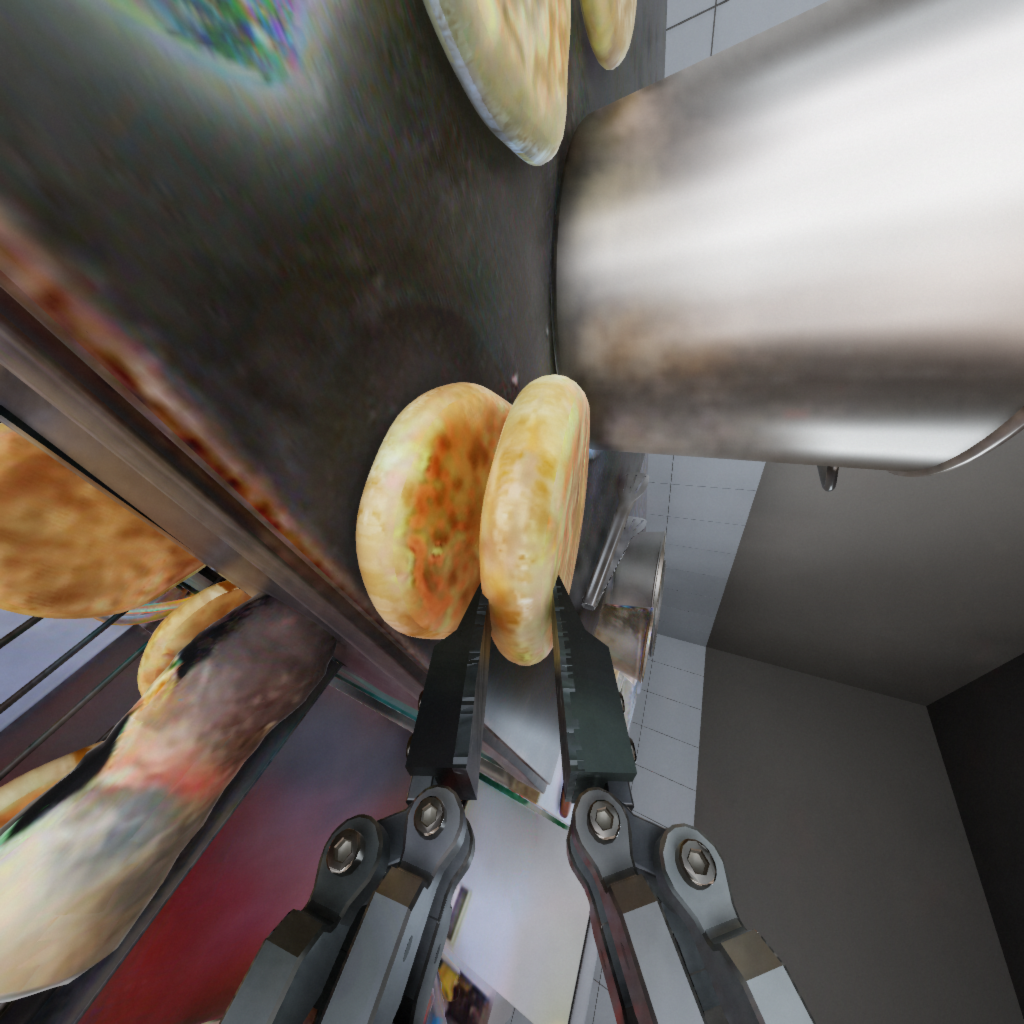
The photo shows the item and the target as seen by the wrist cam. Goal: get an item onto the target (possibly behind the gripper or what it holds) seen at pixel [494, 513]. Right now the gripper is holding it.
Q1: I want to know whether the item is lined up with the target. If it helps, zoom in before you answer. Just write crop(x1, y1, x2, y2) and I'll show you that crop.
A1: crop(290, 310, 670, 690)
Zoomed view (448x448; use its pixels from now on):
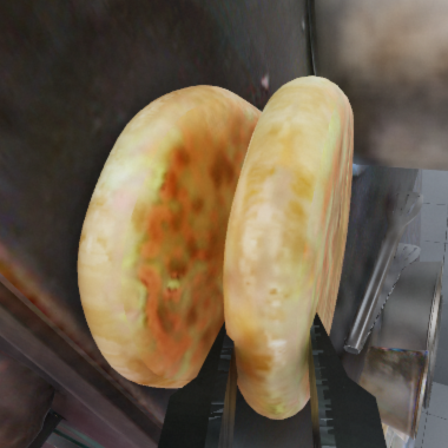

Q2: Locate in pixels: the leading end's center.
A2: [272, 239]

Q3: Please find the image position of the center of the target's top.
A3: [241, 240]

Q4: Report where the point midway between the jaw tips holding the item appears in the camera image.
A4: [273, 309]

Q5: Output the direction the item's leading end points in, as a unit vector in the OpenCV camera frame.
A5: [-0.96, -0.12, 0.27]

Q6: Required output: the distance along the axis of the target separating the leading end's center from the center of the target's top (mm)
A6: 13.1

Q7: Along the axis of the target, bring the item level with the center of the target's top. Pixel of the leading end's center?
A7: [243, 235]

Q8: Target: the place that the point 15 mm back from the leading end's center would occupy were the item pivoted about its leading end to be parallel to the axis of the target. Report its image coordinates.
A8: [309, 245]

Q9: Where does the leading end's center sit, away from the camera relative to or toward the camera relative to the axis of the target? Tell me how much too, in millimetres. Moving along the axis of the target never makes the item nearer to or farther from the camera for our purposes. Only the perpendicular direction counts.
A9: 1.2 mm away

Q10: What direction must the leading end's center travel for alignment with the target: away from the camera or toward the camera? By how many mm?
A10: 1.2 mm toward

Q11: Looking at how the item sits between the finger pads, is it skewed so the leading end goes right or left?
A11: left

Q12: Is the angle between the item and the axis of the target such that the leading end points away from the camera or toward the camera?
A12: toward

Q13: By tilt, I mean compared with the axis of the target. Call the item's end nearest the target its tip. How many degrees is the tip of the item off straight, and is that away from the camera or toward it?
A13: 12°, toward the camera
